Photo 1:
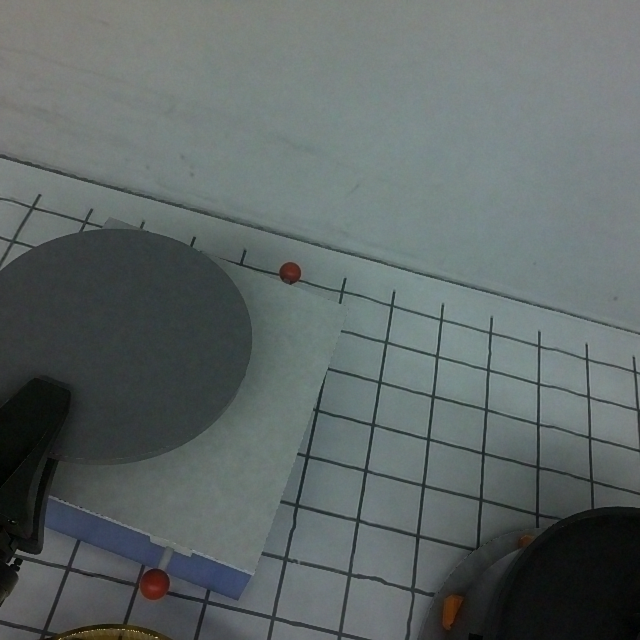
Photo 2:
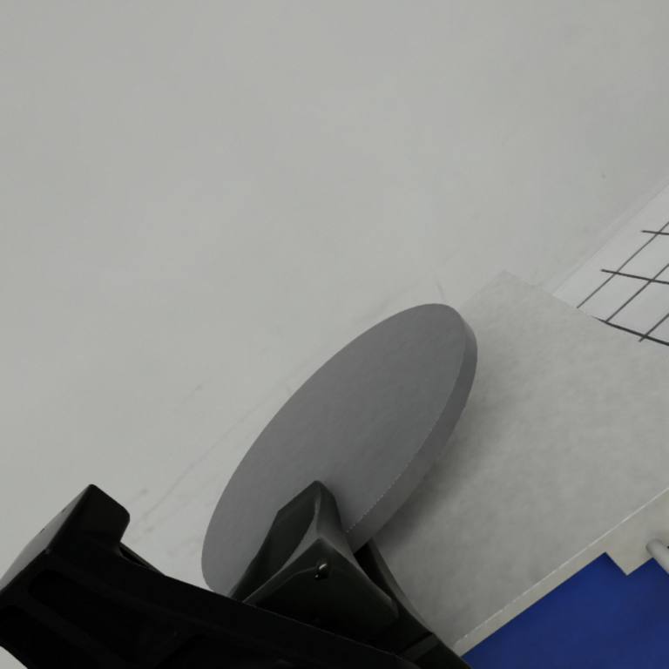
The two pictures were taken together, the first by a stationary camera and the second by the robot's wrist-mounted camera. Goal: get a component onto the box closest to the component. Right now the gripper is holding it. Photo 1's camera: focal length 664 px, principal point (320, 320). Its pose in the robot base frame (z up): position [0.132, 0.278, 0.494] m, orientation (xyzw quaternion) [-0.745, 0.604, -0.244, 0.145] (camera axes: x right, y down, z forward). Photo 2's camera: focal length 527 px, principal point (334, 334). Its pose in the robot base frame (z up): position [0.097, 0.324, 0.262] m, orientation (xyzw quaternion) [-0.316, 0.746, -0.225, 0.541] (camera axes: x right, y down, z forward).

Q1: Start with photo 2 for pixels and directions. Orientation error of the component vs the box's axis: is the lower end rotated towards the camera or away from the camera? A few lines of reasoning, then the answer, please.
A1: Lower end at (335, 439)
10 mm back along its center line: (319, 424)
If it were straight, that would be at (319, 424)
The difference has a component of 0.7 px away from the camera
At about 0.96 px/mm, that's 0.7 / 0.96 = 0.7 mm
Its back end leans asin(0.7 / 10) = 4° that way, so its lower end points towards the camera
=> towards
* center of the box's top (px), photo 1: (172, 372)
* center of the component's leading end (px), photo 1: (115, 337)
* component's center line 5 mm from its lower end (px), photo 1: (114, 332)
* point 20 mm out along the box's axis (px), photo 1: (172, 357)
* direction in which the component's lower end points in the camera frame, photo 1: [-0.18, 0.57, 0.80]
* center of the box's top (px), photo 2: (434, 438)
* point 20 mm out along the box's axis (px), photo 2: (408, 411)
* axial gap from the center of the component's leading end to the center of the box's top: 38.3 mm
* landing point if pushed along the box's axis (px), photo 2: (391, 490)
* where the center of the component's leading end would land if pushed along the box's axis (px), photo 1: (119, 368)
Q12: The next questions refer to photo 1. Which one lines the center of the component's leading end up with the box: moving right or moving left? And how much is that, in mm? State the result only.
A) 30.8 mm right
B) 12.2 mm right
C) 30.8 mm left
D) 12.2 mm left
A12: A
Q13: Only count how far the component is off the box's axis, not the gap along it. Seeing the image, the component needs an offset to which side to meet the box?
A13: The right
